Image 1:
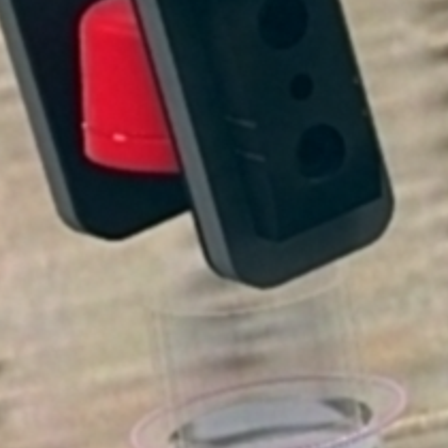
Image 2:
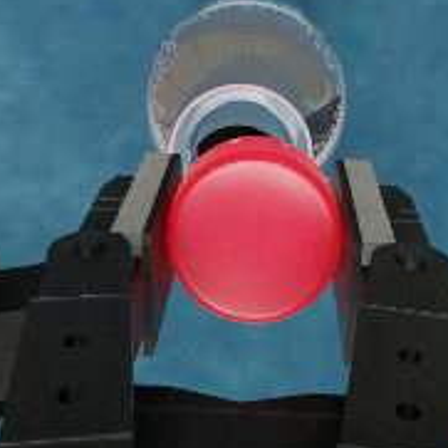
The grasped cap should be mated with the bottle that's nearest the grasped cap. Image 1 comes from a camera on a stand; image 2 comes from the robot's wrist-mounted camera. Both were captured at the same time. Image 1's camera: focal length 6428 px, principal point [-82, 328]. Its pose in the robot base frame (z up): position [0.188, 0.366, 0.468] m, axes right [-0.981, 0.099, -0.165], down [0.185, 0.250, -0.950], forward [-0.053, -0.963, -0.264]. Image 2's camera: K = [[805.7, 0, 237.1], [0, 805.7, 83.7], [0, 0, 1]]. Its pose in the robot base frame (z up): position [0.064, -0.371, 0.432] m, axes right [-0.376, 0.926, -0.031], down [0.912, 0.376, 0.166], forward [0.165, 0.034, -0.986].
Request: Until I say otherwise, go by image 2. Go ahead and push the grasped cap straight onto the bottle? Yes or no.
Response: No. Swing the grasped cap's rear end 6° to the far side, pivoting on its leading end. Shift the grasped cap 3.7 mm left and 2.6 mm to the near side. Then guide it straight on.
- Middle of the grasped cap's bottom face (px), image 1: [217, 144]
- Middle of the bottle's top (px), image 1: [247, 282]
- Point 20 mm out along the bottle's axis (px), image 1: [221, 119]
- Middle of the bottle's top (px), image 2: [238, 175]
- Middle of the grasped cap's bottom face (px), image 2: [254, 216]
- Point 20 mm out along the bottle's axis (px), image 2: [235, 205]
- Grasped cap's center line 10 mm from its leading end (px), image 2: [254, 230]
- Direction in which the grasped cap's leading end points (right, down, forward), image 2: [0.03, -0.06, 1.00]
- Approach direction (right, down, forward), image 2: [0.03, -0.17, 0.99]
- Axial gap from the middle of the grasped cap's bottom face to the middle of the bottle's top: 18.2 mm
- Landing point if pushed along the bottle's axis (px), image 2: [255, 188]
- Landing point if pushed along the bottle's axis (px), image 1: [241, 294]
